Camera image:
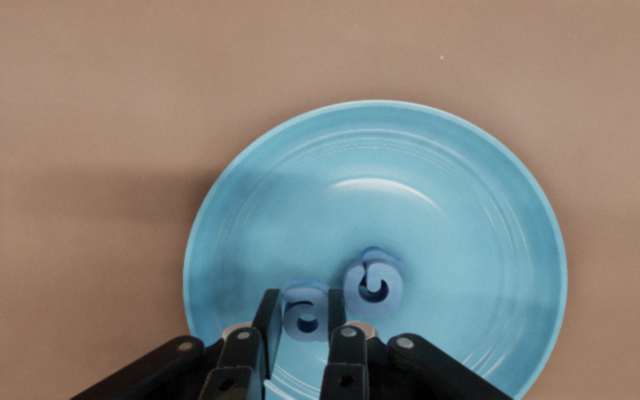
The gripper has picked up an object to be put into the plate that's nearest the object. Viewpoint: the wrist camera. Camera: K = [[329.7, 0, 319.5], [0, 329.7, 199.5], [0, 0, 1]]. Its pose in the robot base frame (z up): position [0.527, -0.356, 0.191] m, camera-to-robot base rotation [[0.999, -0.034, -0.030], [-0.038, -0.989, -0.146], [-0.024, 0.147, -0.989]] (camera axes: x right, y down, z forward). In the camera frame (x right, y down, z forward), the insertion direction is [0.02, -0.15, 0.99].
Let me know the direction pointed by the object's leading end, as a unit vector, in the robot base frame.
[0.00, 0.26, -0.97]
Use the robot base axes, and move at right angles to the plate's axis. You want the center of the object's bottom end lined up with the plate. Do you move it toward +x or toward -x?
+x
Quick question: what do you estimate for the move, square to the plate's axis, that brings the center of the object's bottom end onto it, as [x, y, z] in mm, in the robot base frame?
[32.1, -0.6, 0.0]
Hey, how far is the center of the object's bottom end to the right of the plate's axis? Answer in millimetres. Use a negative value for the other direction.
-32.0
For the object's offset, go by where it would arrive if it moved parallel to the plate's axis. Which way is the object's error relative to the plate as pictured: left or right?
Left
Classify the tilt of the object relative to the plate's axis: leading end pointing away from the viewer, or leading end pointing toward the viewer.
Toward
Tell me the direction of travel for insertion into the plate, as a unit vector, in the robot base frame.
[0.00, 0.00, -1.00]
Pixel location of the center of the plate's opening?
(370, 295)
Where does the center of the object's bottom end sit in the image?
(307, 304)
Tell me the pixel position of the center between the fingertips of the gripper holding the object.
(307, 311)
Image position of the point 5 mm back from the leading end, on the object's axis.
(307, 311)
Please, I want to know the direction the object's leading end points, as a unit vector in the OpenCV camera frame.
[0.02, -0.40, 0.92]
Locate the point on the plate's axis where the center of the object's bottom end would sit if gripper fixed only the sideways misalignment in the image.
(373, 304)
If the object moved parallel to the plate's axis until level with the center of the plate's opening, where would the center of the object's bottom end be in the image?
(309, 296)
